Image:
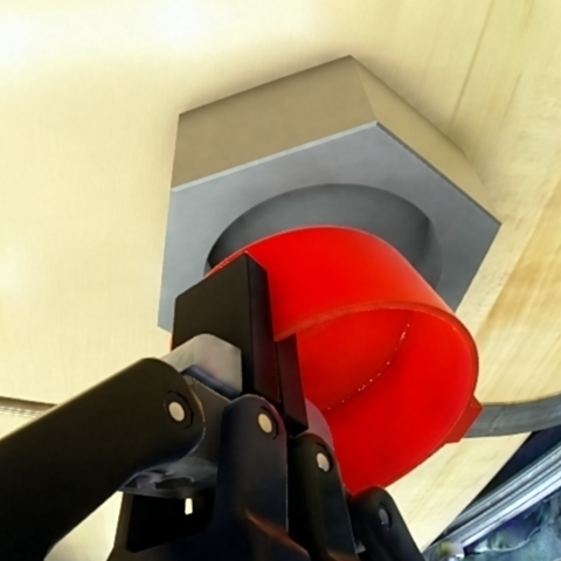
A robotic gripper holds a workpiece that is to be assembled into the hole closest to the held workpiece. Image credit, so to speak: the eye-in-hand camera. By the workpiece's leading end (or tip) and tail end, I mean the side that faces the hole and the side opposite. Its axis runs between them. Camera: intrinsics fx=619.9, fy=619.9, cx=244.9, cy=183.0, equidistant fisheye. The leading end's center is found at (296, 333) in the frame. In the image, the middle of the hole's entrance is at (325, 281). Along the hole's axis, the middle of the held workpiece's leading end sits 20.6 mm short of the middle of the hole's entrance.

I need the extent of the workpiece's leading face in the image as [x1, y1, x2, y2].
[169, 223, 411, 420]
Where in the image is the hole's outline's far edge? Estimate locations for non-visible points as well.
(333, 353)
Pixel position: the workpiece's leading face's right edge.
(412, 295)
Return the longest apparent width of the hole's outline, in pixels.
243 px
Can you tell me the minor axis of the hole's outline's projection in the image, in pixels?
168 px
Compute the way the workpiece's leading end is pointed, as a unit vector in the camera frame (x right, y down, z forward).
[-0.24, -0.44, 0.86]
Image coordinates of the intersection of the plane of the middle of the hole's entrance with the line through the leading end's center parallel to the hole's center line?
(290, 279)
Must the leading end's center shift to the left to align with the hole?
No
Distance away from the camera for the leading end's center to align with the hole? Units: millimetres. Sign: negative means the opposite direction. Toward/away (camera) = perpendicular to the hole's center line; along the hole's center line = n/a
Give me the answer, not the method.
3
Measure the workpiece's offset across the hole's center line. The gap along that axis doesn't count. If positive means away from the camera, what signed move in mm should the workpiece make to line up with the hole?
+3 mm
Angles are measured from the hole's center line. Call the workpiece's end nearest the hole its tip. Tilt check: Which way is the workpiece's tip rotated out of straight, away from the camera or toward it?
The tip is rotated 7° away from the camera.
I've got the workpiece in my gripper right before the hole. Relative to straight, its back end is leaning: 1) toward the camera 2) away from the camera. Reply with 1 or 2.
1
